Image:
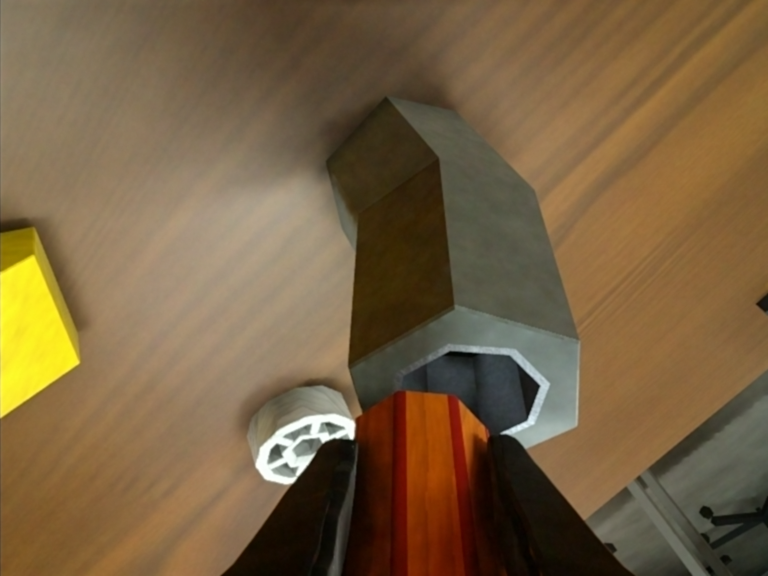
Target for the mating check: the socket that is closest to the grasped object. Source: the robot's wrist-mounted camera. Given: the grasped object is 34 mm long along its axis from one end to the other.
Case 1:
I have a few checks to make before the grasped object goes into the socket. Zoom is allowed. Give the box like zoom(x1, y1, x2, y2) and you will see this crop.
zoom(240, 176, 640, 576)
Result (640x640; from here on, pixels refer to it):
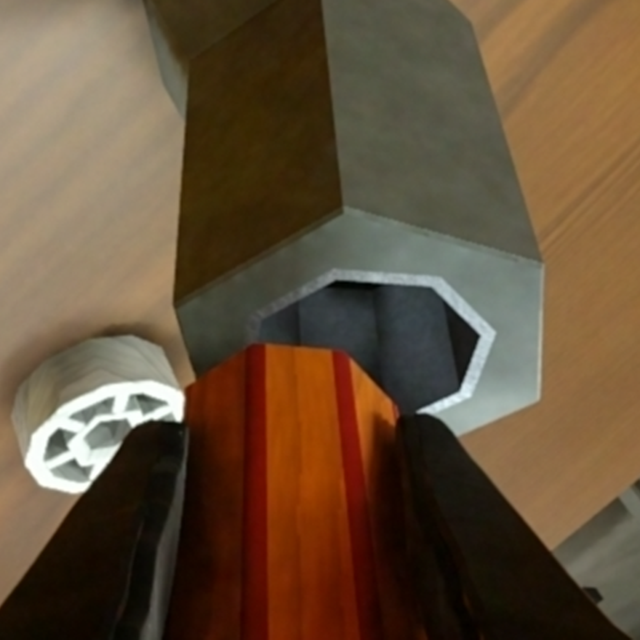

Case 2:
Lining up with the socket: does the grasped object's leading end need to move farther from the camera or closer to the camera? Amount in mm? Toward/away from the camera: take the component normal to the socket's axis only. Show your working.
Leading end at (285, 429), socket at (364, 357)
Gap along the axis ≈ 7.4 mm
Pushed straight in, it lands at (283, 371)
Its miss has a component of 9.2 px farther from the camera
Scale that way ≈ 6.11 px/mm
Offset = 9.2 / 6.11 = 1.5 mm
So: Closer, 1.5 mm

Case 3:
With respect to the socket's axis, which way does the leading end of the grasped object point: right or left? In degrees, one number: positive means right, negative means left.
-1

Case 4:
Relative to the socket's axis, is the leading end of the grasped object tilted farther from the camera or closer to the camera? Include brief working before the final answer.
If it were straight, the grasped object would be seen about 54° from end-on
It's seen about 41° from end-on
Its rear end leans 54 - 41 = 13° closer to the camera, so its leading end points farther from the camera
So: Farther

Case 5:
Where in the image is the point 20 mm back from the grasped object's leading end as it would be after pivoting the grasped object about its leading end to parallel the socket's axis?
(292, 622)
